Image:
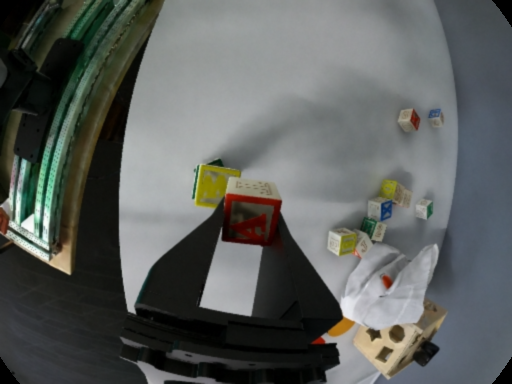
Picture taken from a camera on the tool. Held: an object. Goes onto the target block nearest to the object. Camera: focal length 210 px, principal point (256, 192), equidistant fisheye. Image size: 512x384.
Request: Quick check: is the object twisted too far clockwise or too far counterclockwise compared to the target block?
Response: counterclockwise
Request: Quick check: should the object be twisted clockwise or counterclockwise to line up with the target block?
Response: clockwise
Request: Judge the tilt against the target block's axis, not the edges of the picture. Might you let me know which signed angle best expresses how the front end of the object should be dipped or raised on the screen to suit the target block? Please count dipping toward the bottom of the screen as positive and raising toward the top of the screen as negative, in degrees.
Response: +12.2°
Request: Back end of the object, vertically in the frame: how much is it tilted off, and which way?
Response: 12.2°, down
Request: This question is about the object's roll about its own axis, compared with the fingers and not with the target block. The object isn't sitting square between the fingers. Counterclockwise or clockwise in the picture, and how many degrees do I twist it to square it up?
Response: Clockwise, 9.5°
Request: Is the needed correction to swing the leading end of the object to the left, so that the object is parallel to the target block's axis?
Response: yes
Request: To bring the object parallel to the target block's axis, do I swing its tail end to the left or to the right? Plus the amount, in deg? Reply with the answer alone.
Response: right, 12.7 degrees
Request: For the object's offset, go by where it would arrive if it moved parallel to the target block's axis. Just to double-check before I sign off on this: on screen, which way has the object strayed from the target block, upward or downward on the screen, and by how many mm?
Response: Downward, 7.0 mm
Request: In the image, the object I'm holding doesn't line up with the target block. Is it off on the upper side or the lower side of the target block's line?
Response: lower
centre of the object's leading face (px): (249, 200)
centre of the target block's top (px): (218, 188)
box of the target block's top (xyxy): [194, 164, 241, 211]
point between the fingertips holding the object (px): (251, 207)
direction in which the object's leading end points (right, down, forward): [-0.05, -0.36, 0.93]
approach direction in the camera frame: [-0.28, -0.14, 0.95]
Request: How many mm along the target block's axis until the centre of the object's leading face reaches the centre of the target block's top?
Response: Hard to tell when looking along the axis: probably 7 to 23 mm. A look from the side would help.
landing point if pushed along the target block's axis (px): (244, 196)
